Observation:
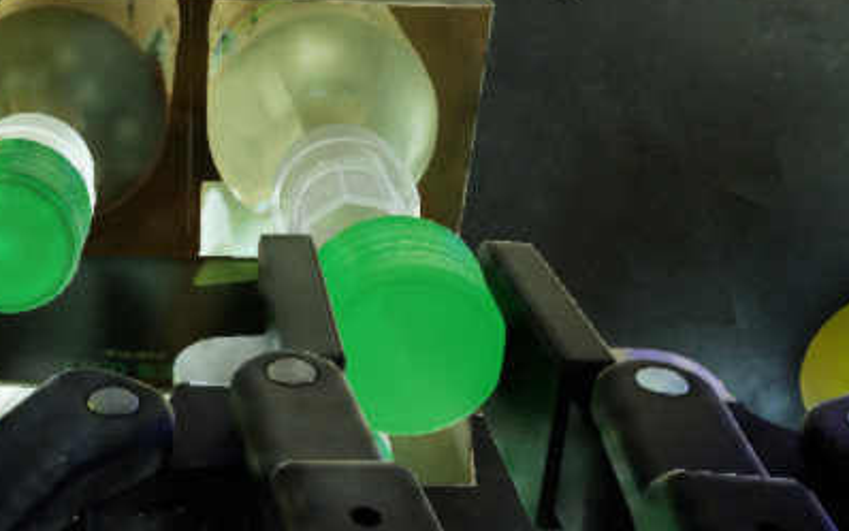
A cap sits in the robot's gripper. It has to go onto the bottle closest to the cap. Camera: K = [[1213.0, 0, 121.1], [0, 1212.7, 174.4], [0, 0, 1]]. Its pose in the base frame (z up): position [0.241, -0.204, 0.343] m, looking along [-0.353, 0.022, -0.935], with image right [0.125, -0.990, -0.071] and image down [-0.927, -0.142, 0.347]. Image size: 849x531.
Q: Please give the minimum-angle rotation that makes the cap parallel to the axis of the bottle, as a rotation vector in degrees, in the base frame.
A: [-1, 1, 0]
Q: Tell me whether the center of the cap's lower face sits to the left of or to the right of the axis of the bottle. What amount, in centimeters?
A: right, 0.3 cm
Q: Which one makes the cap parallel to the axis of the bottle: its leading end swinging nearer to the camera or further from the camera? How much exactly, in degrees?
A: further, 1.8°
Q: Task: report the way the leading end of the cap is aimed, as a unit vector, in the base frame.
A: [0.02, 0.02, -1.00]
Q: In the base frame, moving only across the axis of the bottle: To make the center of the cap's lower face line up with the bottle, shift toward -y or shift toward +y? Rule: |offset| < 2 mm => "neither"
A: neither
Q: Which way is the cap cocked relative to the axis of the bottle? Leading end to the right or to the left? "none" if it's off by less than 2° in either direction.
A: none
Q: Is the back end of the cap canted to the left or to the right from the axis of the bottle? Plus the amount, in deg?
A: right, 0.7°
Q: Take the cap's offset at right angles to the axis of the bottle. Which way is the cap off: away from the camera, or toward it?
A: toward
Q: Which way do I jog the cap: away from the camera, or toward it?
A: away
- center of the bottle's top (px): [355, 252]
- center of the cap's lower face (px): [388, 292]
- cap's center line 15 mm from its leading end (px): [406, 345]
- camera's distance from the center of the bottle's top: 19.6 cm
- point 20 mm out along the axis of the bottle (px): [371, 309]
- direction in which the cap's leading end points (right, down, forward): [0.05, -0.37, 0.93]
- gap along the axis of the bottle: 2.2 cm
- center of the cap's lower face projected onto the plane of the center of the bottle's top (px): [370, 232]
